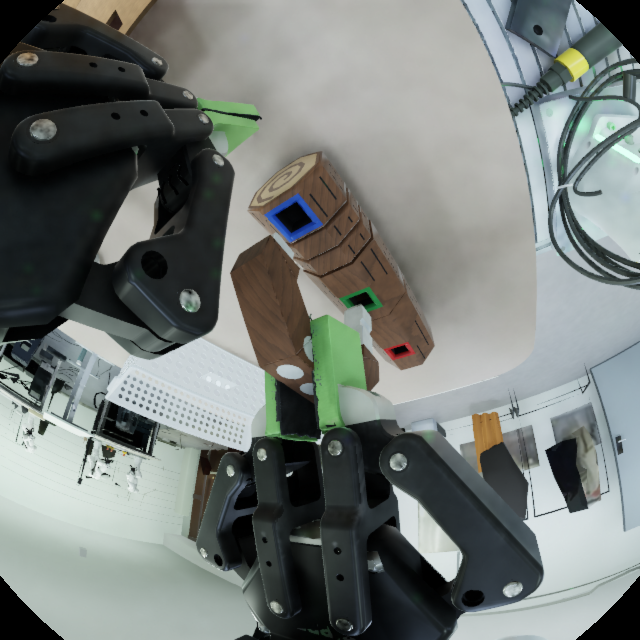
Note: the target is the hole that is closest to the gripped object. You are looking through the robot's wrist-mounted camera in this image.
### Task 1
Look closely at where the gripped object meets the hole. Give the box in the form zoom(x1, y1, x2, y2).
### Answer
zoom(320, 260, 420, 360)
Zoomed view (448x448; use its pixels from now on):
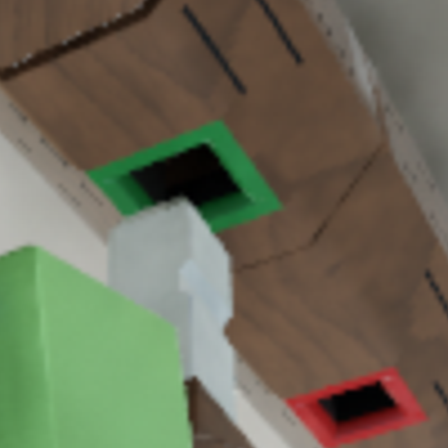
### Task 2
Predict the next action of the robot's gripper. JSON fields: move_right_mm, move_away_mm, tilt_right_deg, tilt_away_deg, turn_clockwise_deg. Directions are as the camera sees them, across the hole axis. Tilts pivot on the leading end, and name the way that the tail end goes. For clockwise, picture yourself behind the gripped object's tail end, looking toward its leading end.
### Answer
{"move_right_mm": 2.7, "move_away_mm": 5.1, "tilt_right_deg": 2, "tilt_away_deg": 5, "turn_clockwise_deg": 0}
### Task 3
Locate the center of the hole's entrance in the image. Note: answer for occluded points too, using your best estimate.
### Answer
(186,190)
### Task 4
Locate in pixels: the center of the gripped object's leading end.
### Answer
(169,225)
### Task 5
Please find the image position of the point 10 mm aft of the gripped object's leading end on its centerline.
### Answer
(169,281)
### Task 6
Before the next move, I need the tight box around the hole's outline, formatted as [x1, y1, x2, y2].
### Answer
[118, 143, 252, 233]
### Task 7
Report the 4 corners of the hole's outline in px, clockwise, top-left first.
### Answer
(118,178), (208,143), (252,202), (165,233)
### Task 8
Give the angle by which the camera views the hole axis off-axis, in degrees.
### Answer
48.9°
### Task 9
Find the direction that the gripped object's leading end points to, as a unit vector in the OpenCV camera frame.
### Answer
[0.09, -0.74, 0.67]
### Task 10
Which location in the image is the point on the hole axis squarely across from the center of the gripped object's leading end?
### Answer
(190,248)
